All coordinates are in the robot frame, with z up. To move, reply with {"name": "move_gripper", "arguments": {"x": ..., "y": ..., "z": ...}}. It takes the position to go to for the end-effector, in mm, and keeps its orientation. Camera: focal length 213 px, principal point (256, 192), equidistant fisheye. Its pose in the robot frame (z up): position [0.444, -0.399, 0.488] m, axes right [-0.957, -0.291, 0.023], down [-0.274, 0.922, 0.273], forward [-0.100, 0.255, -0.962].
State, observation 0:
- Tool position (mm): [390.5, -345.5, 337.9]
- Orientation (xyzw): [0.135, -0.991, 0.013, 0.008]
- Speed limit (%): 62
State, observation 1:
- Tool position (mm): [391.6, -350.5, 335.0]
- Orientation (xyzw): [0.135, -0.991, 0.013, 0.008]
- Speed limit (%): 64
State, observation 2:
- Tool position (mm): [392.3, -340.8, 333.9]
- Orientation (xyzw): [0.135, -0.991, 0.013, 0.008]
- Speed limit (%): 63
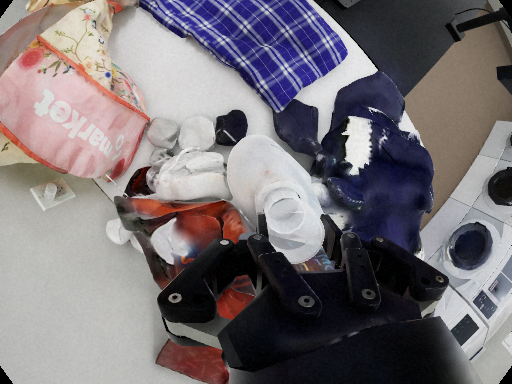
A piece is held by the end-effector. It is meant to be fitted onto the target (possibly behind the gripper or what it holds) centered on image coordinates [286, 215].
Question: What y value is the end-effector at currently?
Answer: -340.8
